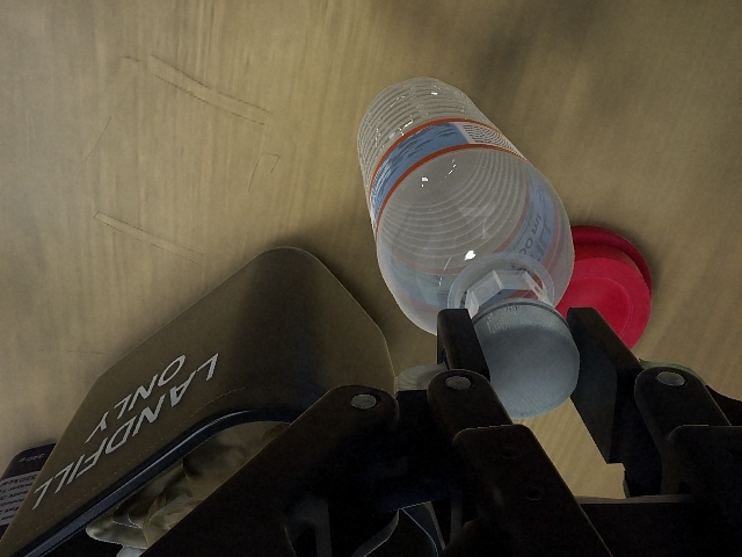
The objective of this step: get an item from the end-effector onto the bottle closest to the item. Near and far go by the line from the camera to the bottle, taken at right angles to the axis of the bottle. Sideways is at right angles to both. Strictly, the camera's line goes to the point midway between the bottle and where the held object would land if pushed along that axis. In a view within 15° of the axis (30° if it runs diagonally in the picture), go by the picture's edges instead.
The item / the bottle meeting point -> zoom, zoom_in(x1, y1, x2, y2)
zoom_in(420, 260, 590, 430)
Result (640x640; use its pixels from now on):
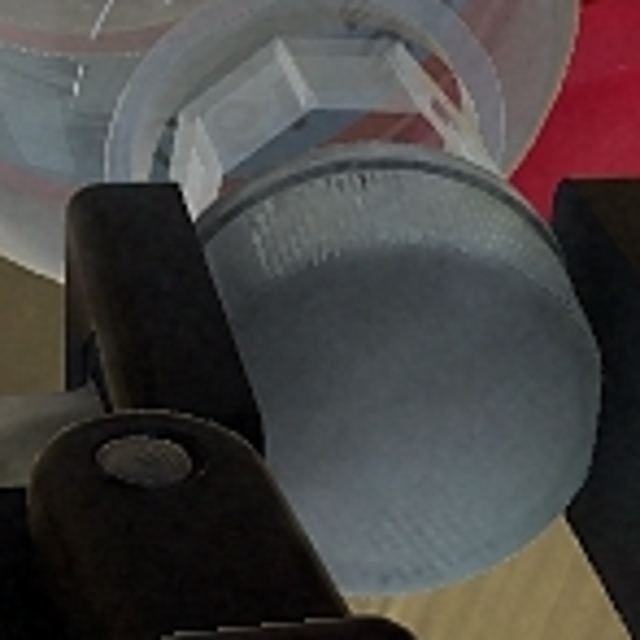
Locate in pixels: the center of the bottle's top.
(343, 228)
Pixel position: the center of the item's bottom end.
(356, 328)
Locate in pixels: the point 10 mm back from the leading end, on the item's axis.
(385, 409)
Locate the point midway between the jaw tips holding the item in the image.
(355, 309)
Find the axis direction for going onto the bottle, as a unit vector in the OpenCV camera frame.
[-0.07, -0.45, 0.89]
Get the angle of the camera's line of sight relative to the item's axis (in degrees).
33°
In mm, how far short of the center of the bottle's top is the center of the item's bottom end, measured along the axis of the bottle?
11.4 mm
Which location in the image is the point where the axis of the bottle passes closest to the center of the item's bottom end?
(387, 314)
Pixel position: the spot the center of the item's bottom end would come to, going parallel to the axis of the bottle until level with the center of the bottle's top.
(314, 242)
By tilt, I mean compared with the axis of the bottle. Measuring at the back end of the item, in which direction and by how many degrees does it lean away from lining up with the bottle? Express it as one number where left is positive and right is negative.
+4°
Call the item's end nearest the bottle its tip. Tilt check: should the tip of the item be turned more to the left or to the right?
left
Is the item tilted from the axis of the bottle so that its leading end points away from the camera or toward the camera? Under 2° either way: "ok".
away
